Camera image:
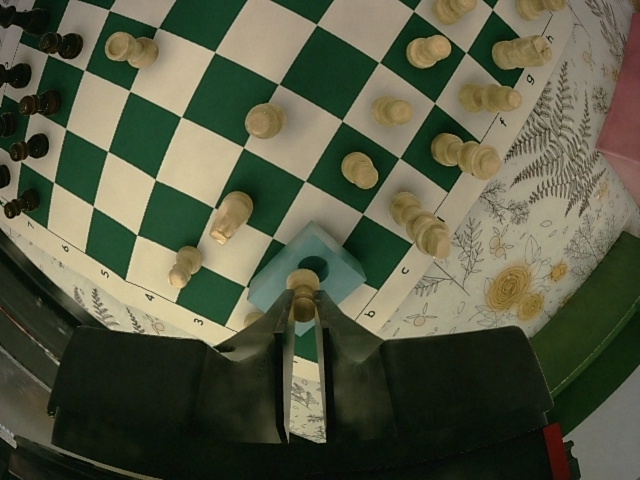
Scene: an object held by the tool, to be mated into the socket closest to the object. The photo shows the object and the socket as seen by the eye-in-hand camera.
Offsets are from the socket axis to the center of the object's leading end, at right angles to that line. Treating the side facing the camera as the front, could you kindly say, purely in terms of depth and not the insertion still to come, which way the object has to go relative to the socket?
Toward the front
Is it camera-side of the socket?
No.
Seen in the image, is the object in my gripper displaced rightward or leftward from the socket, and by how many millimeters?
Leftward, 6 mm
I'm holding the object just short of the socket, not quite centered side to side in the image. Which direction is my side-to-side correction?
Rightward.
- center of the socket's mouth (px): (313, 270)
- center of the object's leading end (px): (302, 282)
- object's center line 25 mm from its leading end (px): (303, 312)
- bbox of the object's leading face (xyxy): [286, 268, 319, 296]
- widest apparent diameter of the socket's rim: 33 px
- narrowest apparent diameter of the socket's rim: 28 px
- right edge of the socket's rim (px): (329, 269)
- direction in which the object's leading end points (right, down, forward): [-0.06, -0.40, 0.92]
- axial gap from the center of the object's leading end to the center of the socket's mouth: 7 mm
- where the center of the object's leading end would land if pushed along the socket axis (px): (302, 275)
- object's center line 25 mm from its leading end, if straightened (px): (304, 312)
